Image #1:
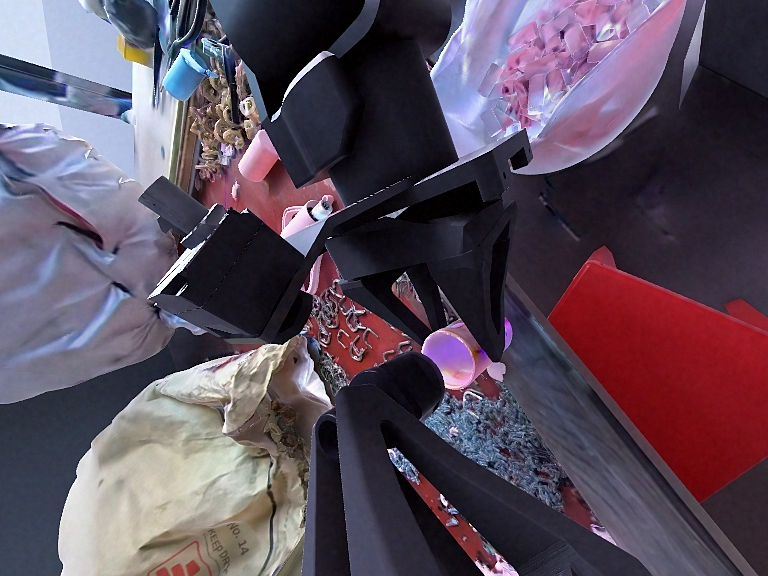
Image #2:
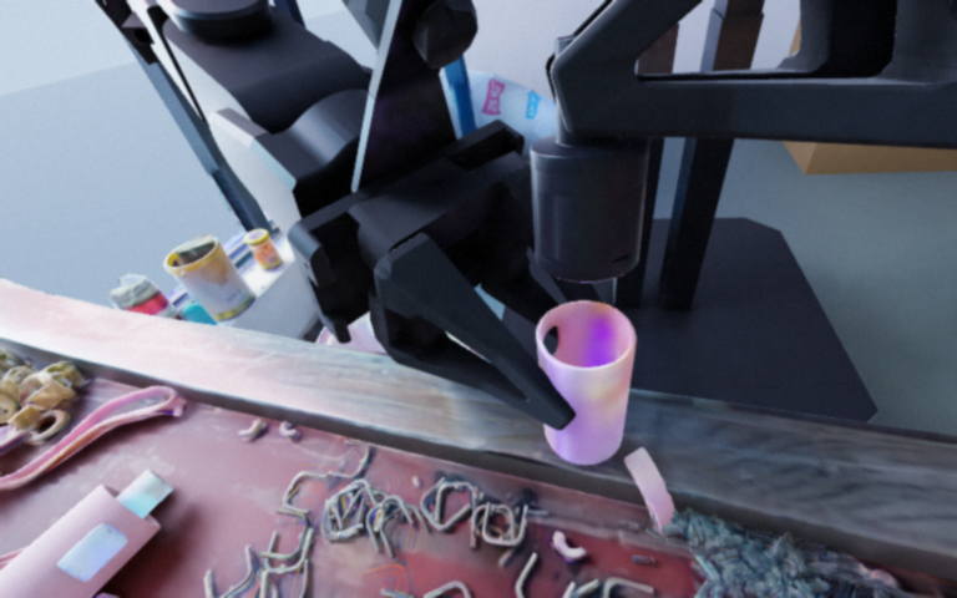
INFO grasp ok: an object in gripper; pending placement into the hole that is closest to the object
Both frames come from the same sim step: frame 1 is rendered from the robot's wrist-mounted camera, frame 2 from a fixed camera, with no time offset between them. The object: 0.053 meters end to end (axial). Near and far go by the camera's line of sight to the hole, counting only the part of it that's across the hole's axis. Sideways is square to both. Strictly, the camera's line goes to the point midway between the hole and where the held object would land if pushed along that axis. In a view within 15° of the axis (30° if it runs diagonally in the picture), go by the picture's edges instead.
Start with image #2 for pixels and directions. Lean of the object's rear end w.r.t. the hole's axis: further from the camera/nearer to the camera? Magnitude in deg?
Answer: 10 degrees further
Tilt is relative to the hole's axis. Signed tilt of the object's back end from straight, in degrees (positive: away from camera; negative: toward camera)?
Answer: +10°
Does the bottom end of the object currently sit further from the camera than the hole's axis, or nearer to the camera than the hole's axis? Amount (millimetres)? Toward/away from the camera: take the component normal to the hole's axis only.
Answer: 0.6 mm further
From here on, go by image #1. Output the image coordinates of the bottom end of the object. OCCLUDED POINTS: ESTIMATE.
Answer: [415, 381]
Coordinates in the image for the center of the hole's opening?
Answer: [446, 360]
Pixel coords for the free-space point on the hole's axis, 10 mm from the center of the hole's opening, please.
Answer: [436, 367]
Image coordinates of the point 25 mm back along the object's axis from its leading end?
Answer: [384, 403]
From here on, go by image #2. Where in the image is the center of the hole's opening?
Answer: [584, 332]
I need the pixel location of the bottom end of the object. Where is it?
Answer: [585, 258]
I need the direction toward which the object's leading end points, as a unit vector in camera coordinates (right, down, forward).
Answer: [0.12, 0.84, 0.52]
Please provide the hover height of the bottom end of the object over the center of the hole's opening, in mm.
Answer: 28.8
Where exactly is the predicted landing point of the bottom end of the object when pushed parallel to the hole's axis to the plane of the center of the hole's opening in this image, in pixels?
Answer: [584, 331]
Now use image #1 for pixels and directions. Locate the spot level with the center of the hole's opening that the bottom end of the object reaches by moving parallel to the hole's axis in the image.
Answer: [447, 359]
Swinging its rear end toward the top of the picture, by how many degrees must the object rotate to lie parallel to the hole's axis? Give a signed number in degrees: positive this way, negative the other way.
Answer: -1
